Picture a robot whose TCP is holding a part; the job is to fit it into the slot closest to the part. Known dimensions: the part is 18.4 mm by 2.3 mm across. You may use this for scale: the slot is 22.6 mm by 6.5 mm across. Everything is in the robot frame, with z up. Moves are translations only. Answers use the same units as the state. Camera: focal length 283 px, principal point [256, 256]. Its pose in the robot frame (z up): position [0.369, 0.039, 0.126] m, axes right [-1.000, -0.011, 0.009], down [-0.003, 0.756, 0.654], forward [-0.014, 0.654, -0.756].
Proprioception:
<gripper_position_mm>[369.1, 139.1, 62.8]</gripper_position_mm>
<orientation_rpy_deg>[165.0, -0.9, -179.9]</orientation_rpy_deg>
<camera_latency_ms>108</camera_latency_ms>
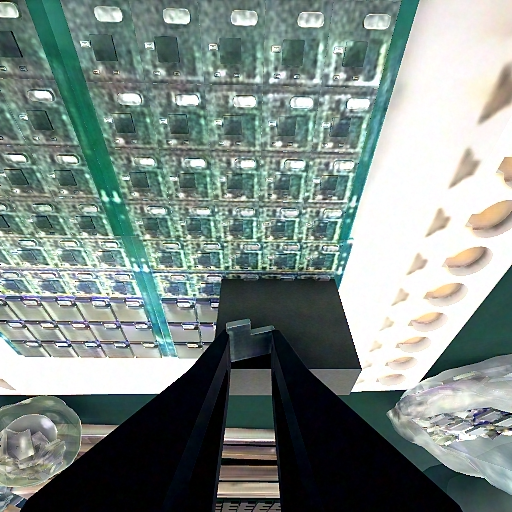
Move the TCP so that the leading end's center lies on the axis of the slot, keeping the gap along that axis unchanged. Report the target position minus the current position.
[-3.7, 0.0, -2.4]
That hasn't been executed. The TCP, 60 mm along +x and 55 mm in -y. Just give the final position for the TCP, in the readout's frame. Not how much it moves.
[429.1, 84.1, 62.8]
